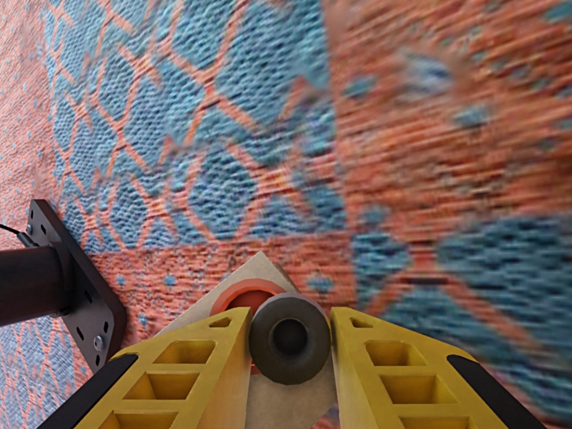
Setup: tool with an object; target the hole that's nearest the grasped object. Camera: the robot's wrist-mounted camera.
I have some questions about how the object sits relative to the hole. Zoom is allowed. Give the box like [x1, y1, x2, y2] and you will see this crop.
[160, 199, 390, 429]
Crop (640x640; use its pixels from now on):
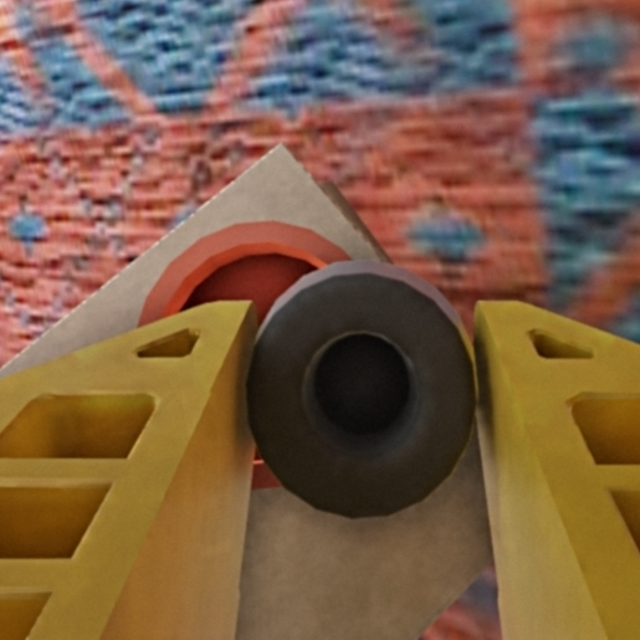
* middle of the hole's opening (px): (259, 347)
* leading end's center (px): (362, 374)
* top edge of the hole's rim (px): (263, 241)
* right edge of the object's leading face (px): (476, 375)
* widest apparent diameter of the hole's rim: 222 px
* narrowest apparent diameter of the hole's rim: 207 px
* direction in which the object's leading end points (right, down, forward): [0.03, 0.22, 0.97]
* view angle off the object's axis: 7.5 degrees
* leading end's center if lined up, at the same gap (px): (249, 339)
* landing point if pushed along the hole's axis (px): (362, 379)
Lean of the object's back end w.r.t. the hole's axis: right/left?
left
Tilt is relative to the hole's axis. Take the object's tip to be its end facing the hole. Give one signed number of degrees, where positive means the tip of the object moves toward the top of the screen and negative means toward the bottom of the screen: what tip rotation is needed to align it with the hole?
-10.1
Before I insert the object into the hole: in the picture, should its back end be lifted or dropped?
Lifted
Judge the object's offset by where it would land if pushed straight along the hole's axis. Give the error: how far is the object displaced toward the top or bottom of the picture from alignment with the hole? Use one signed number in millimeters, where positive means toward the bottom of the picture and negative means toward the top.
+4 mm
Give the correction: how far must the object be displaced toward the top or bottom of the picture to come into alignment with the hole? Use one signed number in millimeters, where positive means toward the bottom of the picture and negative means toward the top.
-4 mm
